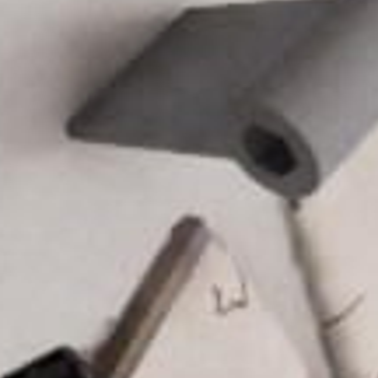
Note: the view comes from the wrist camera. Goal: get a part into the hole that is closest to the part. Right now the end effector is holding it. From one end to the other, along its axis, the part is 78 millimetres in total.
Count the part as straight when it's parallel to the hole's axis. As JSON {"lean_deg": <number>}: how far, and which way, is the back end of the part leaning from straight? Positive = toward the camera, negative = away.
{"lean_deg": 13}

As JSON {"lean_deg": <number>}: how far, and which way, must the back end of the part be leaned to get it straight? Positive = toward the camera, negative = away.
{"lean_deg": -13}

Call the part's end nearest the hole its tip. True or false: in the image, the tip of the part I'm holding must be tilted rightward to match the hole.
True

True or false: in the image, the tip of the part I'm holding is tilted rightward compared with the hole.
False

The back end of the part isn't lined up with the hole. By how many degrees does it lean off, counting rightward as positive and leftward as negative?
+11°

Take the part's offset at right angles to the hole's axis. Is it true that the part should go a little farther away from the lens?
Yes
